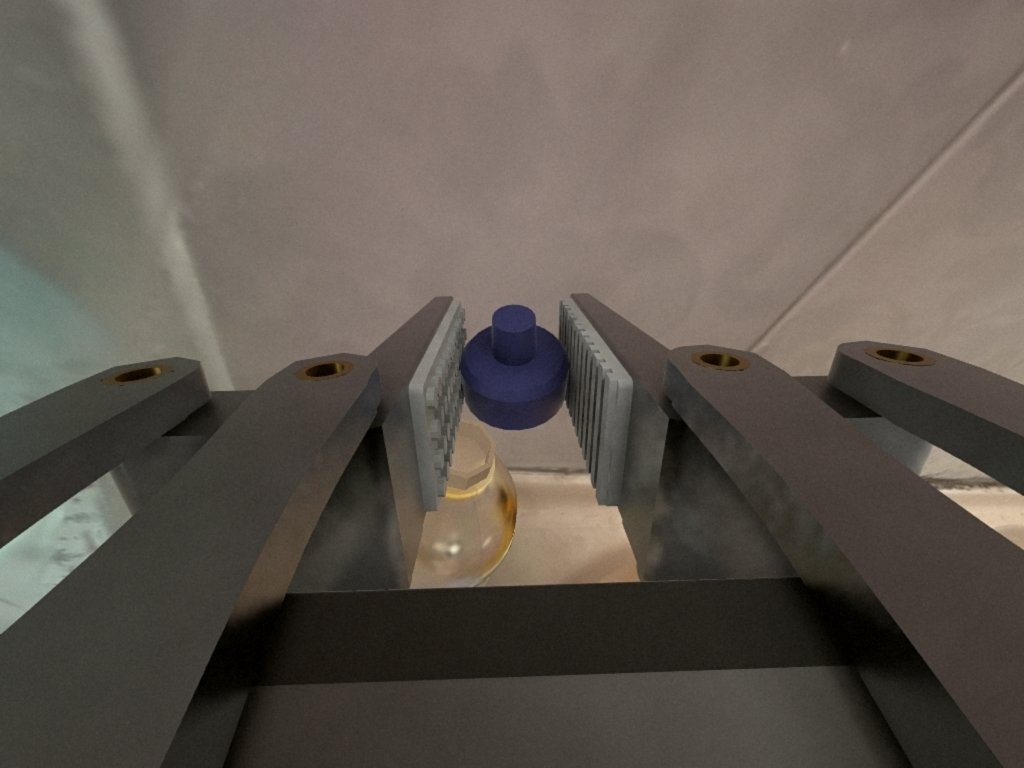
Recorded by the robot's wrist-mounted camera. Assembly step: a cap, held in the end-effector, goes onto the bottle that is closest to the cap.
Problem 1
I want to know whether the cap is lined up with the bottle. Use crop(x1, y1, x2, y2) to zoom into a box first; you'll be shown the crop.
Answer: crop(340, 280, 620, 560)
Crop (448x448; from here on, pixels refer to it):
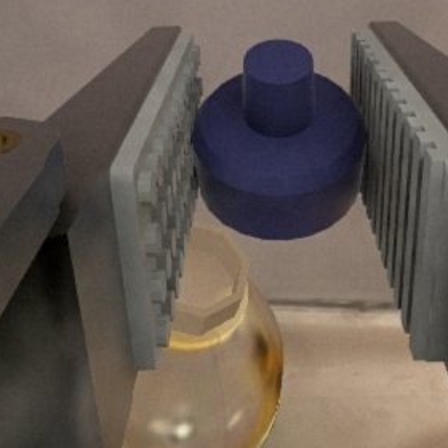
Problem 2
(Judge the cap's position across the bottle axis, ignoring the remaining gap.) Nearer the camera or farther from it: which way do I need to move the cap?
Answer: Nearer the camera.
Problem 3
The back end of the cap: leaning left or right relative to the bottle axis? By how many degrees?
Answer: left, 15°
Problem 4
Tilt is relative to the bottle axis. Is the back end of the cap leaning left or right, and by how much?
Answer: Left, 15°
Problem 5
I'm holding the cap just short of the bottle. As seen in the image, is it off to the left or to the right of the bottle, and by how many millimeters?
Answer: To the right, 7.8 mm
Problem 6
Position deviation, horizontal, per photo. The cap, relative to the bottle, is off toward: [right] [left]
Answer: Right
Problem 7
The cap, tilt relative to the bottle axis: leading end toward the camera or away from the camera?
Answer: away
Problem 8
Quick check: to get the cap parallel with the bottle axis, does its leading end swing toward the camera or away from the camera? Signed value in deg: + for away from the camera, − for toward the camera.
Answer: -4
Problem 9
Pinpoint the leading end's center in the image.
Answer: (279, 173)
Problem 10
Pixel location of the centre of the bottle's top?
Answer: (195, 265)
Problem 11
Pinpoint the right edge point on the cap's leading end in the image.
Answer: (360, 188)
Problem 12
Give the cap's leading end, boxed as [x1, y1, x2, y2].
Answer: [197, 116, 361, 240]
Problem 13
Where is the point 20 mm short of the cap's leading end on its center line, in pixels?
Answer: (278, 72)
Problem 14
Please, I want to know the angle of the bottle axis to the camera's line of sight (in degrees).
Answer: 34°
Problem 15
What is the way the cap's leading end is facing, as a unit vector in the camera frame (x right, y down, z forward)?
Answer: [0.01, 0.66, 0.75]
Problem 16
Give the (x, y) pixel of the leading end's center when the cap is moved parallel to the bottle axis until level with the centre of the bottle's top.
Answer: (246, 255)
